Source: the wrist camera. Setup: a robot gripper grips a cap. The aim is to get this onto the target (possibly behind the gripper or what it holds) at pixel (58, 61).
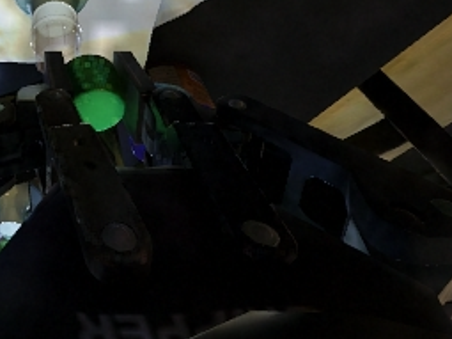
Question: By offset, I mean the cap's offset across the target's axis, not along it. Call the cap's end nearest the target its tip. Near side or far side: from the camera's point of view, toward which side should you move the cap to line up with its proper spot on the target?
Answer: Near side

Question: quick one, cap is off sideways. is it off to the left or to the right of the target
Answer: to the right

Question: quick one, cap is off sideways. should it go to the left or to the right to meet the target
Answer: to the left

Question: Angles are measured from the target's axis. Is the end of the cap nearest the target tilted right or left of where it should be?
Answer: left

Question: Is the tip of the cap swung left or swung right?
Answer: It's swung left.
